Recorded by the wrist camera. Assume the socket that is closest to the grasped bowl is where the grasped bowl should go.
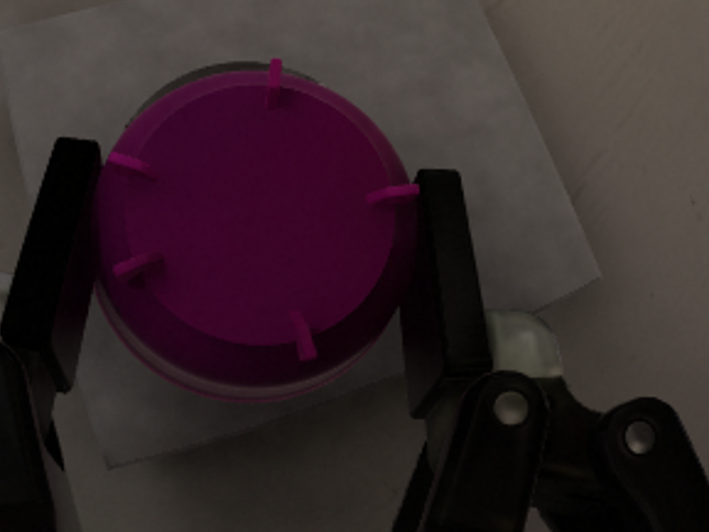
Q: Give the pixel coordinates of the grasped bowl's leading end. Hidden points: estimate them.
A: (248, 244)
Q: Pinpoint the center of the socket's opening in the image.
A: (249, 192)
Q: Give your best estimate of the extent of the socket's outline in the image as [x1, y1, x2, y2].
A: [106, 61, 388, 334]
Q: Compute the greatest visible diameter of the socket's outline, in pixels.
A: 283 px
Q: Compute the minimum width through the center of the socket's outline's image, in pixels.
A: 271 px
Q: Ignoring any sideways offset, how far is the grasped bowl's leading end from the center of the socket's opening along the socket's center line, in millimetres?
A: Hard to tell from nearly end-on: roughly 9 to 26 mm. A side view would settle it.
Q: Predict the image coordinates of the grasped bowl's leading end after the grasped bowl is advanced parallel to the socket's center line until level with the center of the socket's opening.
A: (241, 258)
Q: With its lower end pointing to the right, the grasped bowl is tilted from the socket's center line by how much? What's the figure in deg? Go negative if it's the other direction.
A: 1
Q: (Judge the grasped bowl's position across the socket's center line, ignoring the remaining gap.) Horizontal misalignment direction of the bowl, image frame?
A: left
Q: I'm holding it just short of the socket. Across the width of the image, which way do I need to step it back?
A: To the right.
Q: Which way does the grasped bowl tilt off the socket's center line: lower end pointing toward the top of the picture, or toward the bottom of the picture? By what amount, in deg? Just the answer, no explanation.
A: down, 1°
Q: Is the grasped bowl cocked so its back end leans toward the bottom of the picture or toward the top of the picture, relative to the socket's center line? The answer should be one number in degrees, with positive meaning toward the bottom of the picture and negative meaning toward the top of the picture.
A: -1
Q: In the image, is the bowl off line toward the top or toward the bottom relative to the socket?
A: Toward the bottom
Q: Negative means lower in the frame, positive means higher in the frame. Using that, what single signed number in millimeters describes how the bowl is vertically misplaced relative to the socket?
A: -15 mm
